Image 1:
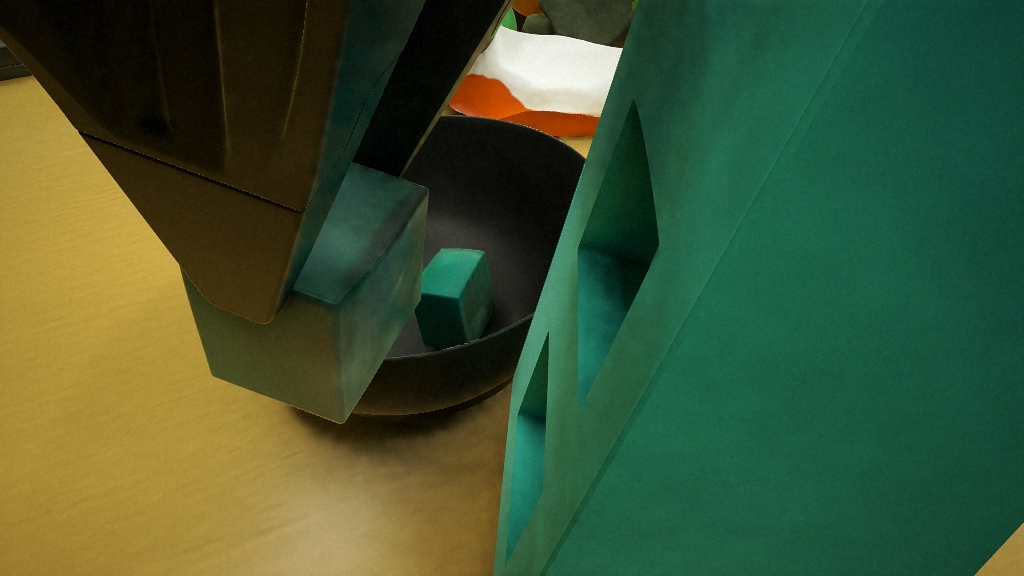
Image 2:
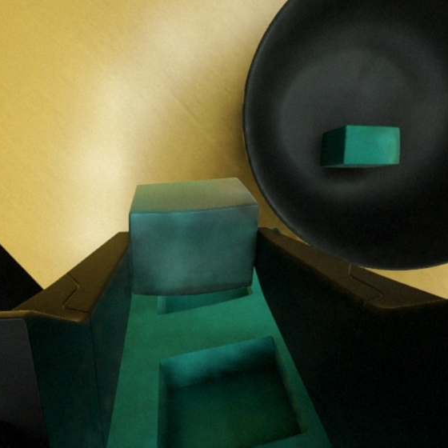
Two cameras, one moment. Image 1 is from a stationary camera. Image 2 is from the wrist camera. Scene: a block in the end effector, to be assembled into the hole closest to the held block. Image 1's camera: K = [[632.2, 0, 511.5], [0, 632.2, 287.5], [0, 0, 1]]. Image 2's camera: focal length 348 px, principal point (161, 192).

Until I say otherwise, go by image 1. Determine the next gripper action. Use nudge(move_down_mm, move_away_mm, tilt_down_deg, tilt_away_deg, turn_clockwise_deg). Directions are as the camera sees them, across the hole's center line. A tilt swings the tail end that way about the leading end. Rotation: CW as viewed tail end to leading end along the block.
nudge(-17.9, -12.9, 6, -10, 1)
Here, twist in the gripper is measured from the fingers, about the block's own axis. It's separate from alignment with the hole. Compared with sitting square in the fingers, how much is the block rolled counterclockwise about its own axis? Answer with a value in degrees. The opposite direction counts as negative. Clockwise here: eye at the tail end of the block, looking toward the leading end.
-1
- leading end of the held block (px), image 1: (394, 303)
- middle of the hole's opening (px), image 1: (607, 247)
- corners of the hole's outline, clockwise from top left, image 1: (636, 86), (660, 244), (576, 420), (577, 249)
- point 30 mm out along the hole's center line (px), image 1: (438, 211)
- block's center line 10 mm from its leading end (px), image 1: (346, 287)
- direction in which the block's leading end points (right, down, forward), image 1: [0.95, 0.30, -0.10]
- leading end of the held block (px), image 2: (189, 270)
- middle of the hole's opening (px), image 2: (222, 390)
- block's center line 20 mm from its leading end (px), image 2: (188, 219)
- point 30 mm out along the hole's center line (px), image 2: (205, 322)
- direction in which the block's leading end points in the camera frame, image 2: [0.04, 0.95, 0.31]
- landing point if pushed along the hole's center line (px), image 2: (207, 343)
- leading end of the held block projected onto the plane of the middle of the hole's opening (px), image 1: (573, 339)
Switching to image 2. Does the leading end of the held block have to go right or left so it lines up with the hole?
right
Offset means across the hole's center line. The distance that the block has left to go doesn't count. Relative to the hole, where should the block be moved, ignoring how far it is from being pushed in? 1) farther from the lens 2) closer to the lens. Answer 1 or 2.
2
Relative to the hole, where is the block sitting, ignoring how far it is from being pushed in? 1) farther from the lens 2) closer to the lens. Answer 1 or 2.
1
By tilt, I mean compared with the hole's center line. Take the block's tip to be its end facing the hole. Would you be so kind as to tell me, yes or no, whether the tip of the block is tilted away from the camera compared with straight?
No
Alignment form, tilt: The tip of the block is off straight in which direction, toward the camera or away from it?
The tip is off straight by 2° toward the camera.
